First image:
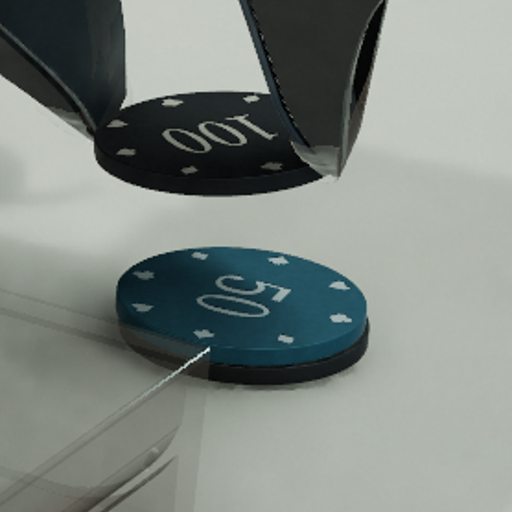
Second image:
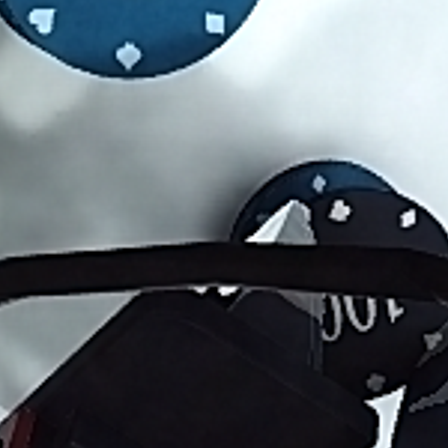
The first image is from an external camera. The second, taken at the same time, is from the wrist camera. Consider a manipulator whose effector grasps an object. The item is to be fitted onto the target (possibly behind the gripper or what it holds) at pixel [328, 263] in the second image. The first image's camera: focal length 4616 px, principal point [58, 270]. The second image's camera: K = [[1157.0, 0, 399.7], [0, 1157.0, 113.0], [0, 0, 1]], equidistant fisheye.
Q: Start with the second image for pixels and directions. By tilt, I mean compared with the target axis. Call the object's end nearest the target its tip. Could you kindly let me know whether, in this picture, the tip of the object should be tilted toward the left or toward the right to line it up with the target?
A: The tip should be tilted toward the left.

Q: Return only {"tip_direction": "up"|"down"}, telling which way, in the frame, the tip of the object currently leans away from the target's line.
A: {"tip_direction": "down"}

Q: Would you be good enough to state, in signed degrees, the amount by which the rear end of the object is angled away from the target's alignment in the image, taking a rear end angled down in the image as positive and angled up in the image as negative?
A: -3°

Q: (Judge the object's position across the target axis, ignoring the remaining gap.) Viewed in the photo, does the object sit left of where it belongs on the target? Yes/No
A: Yes

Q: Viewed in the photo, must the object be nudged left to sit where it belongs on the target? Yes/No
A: No

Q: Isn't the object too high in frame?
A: Yes

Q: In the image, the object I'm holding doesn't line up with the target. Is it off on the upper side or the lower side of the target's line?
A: upper

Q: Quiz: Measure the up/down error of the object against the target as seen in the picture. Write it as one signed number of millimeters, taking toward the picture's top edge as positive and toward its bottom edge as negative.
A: +2.8 mm
